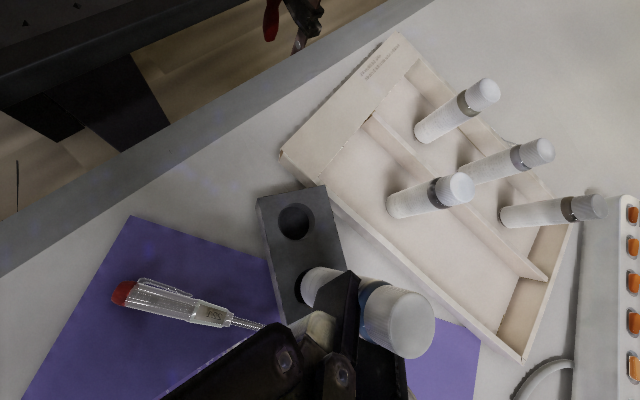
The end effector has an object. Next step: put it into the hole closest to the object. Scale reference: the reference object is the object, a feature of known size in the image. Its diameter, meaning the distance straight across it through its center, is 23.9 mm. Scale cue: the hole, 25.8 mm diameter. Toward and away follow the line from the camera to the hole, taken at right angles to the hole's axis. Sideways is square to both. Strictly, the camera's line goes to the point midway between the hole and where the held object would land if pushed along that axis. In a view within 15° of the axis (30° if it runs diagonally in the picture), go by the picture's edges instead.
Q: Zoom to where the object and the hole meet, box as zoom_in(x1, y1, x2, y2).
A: zoom_in(270, 210, 430, 370)
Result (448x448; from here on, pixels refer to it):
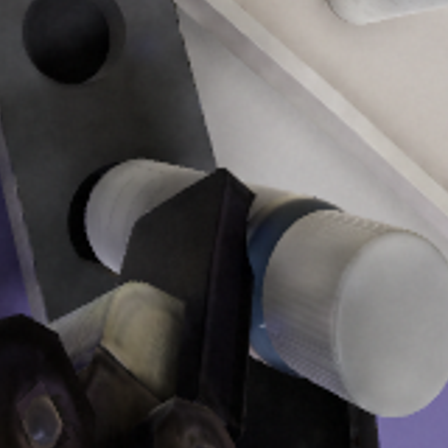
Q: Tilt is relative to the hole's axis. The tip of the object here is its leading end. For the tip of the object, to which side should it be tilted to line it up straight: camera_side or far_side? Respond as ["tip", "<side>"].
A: ["tip", "far_side"]
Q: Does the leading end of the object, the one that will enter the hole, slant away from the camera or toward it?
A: toward
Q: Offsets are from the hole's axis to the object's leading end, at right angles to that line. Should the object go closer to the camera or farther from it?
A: Farther
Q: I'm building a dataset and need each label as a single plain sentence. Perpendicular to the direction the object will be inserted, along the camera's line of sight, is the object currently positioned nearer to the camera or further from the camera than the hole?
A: It is positioned nearer to the camera.
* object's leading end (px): [133, 214]
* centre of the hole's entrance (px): [121, 218]
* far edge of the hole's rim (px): [167, 242]
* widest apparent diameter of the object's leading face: 112 px
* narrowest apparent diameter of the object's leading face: 95 px
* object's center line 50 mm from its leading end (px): [266, 267]
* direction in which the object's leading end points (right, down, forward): [-0.42, 0.15, 0.89]
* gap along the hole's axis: 13 mm
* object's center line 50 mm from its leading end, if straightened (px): [225, 259]
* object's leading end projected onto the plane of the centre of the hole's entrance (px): [117, 206]
